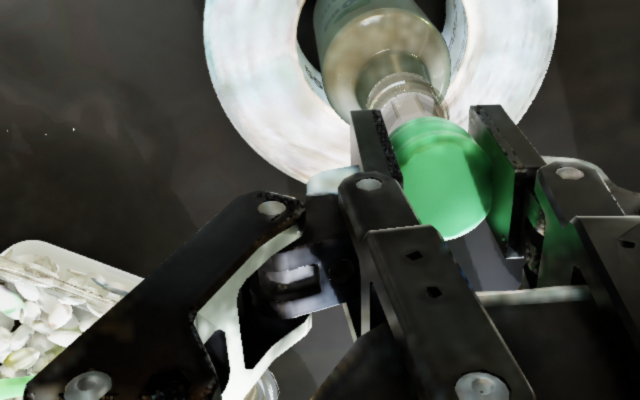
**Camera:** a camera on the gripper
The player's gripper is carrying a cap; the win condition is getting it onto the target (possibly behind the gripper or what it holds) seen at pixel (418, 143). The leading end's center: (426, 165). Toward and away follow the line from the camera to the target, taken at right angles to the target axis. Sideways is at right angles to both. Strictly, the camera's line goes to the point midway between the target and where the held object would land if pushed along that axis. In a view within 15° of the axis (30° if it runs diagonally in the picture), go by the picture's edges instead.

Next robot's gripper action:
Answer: Swing the cap's back end 3 deg left and 6 deg away from the camera, pivoting on its leading end. Shift the cap 7 mm away from the camera. Then guide it straight on.
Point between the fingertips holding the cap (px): (423, 144)
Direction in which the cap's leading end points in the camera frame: [-0.05, -0.36, 0.93]
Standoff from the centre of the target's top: 27 mm
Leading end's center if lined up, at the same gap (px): (437, 186)
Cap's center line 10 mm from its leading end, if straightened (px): (434, 183)
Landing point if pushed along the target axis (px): (408, 125)
